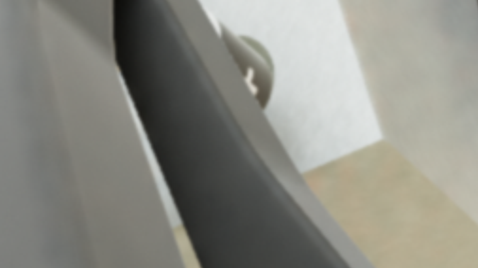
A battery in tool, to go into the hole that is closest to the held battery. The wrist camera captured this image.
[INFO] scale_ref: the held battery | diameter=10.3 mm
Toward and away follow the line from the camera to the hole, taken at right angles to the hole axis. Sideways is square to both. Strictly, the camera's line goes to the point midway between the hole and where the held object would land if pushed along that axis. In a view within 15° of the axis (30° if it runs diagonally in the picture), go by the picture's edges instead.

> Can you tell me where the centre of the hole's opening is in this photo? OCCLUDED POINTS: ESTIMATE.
(225, 84)
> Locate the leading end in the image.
(239, 102)
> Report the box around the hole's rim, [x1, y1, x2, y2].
[177, 34, 274, 135]
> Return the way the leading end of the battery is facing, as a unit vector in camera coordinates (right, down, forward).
[0.63, 0.50, 0.60]
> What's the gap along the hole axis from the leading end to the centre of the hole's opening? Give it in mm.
8 mm
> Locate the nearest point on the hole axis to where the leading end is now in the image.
(192, 58)
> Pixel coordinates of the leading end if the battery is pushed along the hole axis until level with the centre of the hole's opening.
(272, 128)
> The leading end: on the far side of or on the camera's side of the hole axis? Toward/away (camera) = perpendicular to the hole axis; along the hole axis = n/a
camera's side
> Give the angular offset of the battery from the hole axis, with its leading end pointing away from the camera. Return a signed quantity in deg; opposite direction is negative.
-8
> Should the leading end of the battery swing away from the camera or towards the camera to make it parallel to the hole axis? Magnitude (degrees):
away, 8°
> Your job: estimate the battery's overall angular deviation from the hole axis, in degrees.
8°
